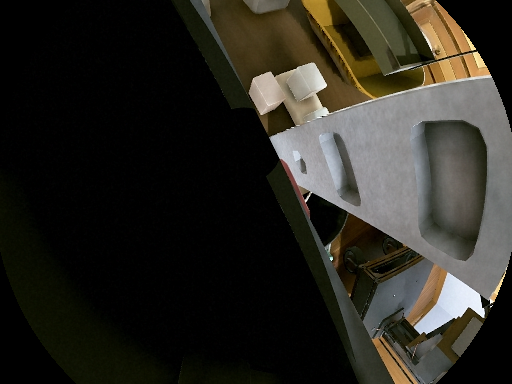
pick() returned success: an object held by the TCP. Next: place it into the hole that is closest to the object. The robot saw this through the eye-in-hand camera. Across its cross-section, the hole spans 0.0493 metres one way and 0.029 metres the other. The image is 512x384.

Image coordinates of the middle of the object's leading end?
(295, 186)

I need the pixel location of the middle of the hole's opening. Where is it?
(340, 169)

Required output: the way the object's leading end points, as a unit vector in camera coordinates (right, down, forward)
[0.88, -0.47, 0.01]

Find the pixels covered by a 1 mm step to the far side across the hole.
0.7

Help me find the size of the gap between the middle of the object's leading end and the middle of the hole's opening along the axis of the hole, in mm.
29 mm

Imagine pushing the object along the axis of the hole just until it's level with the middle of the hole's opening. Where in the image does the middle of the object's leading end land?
(331, 168)

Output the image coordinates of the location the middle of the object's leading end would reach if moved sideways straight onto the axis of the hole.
(302, 189)

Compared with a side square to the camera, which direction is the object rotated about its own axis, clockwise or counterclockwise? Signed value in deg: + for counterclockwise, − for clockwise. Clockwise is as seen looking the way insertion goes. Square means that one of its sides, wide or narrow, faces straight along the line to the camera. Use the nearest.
-14

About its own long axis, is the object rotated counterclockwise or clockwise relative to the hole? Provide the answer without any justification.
counterclockwise

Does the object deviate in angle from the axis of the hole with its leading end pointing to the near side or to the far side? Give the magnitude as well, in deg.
near side, 1 degree

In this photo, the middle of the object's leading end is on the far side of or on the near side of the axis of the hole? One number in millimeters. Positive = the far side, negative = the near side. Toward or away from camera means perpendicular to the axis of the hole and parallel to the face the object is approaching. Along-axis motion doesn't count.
11

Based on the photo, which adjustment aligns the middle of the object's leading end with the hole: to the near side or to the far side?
near side
